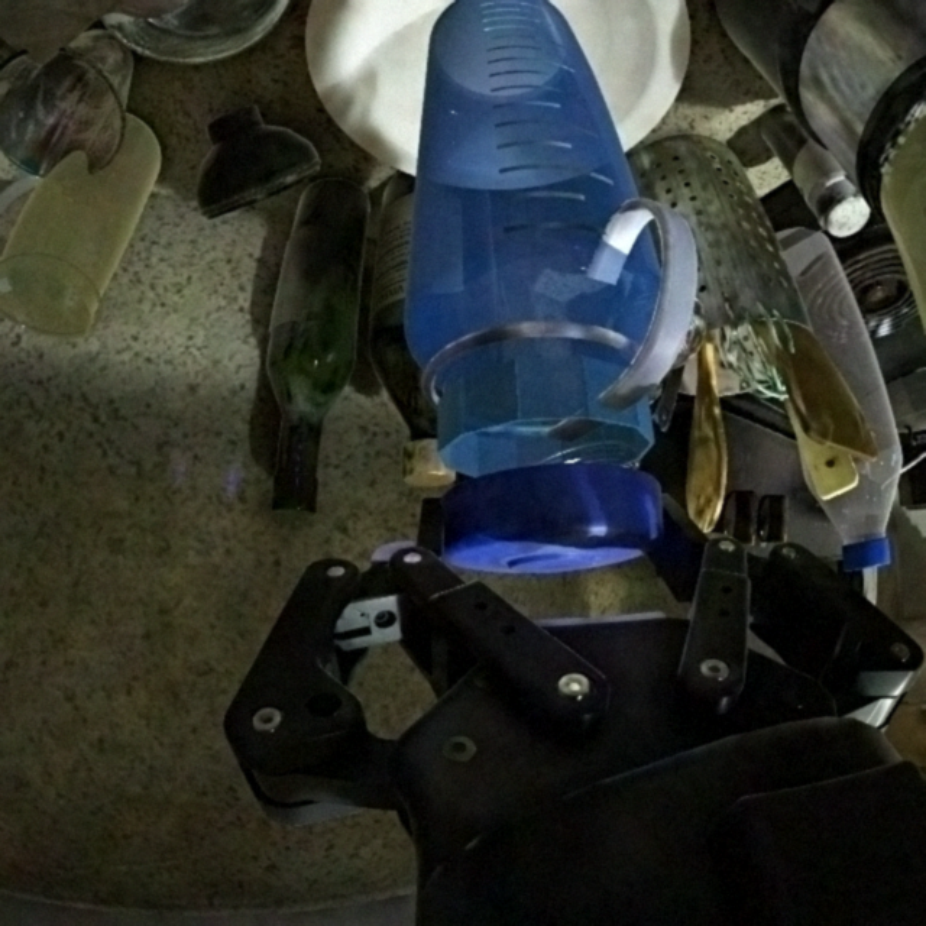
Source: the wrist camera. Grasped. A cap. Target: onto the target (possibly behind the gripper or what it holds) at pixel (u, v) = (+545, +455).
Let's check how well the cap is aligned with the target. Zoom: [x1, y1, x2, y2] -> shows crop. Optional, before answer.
[330, 280, 730, 680]
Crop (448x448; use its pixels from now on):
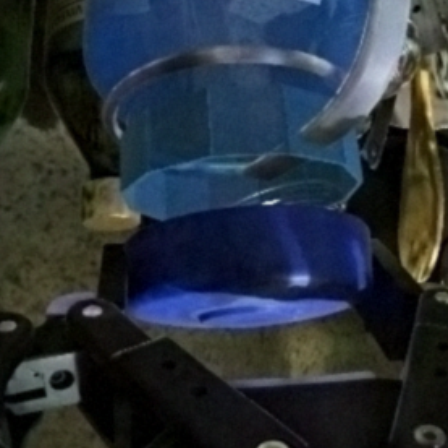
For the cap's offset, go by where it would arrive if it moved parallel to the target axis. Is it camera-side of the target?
No.
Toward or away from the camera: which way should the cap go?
Toward the camera
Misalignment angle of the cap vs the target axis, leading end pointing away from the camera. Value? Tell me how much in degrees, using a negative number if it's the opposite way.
5
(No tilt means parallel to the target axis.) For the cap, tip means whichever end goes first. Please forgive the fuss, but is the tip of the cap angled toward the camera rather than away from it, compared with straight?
No
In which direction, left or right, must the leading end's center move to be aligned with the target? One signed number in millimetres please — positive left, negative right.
1.0
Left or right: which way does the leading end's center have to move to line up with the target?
left
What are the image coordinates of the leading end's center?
(247, 243)
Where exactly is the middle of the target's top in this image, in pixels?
(241, 196)
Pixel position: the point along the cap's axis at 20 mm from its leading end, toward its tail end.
(251, 310)
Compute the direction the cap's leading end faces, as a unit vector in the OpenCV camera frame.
[0.00, -0.94, 0.35]
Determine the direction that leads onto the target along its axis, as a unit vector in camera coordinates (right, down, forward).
[-0.02, -0.96, 0.27]
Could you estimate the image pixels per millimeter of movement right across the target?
3.6
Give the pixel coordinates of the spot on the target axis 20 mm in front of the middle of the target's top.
(245, 268)
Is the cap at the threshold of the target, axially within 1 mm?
no
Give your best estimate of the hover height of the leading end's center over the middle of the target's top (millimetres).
10.4 mm
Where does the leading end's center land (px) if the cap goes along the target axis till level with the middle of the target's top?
(245, 210)
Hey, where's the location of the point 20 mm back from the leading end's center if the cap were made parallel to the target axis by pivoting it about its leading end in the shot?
(251, 311)
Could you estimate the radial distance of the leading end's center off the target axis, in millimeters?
15.0 mm
